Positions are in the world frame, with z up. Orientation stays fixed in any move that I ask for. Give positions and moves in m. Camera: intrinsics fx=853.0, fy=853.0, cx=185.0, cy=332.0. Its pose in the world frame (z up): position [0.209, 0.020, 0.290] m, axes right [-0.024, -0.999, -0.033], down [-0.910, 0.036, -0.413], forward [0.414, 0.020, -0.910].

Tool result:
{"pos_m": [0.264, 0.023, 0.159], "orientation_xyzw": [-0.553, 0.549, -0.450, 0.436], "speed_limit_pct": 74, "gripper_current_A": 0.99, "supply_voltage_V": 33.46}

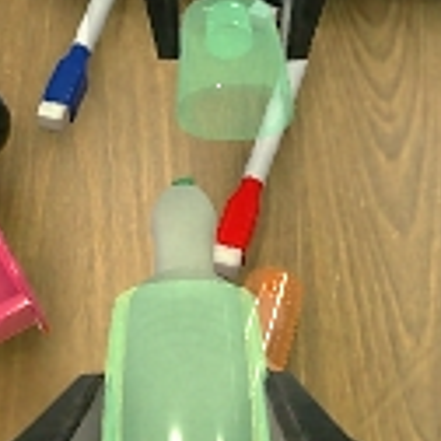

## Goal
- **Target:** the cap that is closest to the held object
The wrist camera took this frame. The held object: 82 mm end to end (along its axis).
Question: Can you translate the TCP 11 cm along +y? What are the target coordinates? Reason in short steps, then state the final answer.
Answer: Now at [0.264, 0.023, 0.159]
Move by [0.000, 0.110, 0.000]
x: 0.264 + 0.000 = 0.264
y: 0.023 + 0.110 = 0.133
z: 0.159 + 0.000 = 0.159
Answer: [0.264, 0.133, 0.159]
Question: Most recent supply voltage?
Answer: 33.46 V
